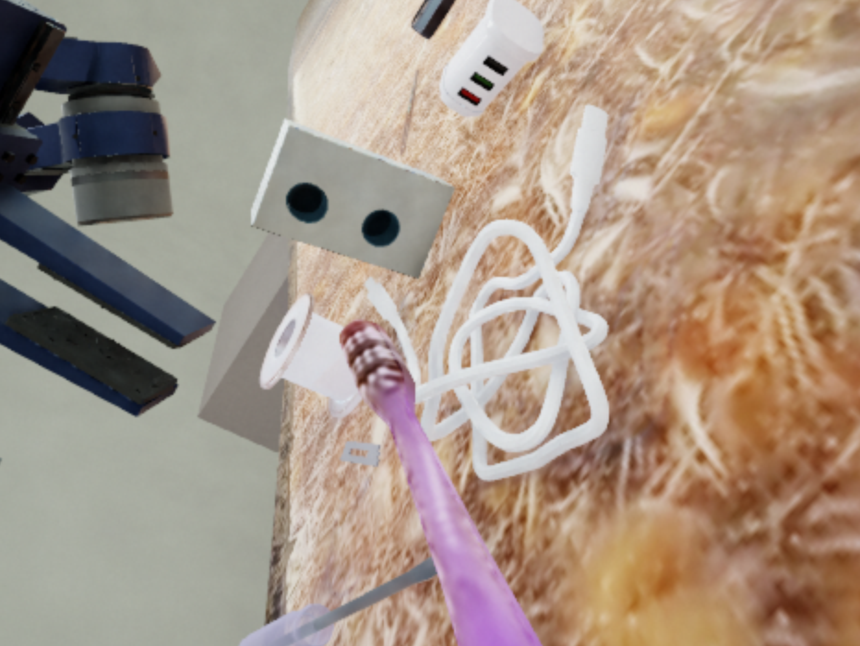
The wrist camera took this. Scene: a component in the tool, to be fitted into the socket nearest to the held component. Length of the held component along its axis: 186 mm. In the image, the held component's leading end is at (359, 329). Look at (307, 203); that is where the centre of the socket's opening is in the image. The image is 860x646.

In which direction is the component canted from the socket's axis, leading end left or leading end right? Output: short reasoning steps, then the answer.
Leading end at (359, 329)
50 mm back along its center line: (418, 459)
If it were straight, that would be at (398, 420)
The difference has a component of 20.2 px right
At about 4.78 px/mm, that's 20.2 / 4.78 = 4.2 mm
Its tail end leans asin(4.2 / 50) = 5° that way, so its leading end points left
=> left
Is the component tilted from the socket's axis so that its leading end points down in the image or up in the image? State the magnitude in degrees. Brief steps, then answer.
Leading end at (359, 329)
50 mm back along its center line: (418, 459)
If it were straight, that would be at (398, 420)
The difference has a component of 46.5 px down in the image
At about 4.29 px/mm, that's 46.5 / 4.29 = 10.8 mm
Its tail end leans asin(10.8 / 50) = 12° that way, so its leading end points up in the image
=> 12 degrees up
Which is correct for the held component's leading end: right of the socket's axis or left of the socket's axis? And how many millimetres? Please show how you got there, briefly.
Leading end at (359, 329), socket at (307, 203)
Gap along the axis ≈ 155.3 mm
Pushed straight in, it lands at (309, 210)
Its miss has a component of 1.9 px right
Scale that way ≈ 2.12 px/mm
Offset = 1.9 / 2.12 = 0.9 mm
=> 0.9 mm right
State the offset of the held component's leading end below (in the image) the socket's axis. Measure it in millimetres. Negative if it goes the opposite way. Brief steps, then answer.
Leading end at (359, 329), socket at (307, 203)
Gap along the axis ≈ 155.3 mm
Pushed straight in, it lands at (309, 210)
Its miss has a component of 7.4 px down in the image
Scale that way ≈ 2.03 px/mm
Offset = 7.4 / 2.03 = 3.6 mm
=> 3.6
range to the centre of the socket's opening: 33.5 cm
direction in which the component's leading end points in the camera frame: [-0.38, -0.43, 0.82]
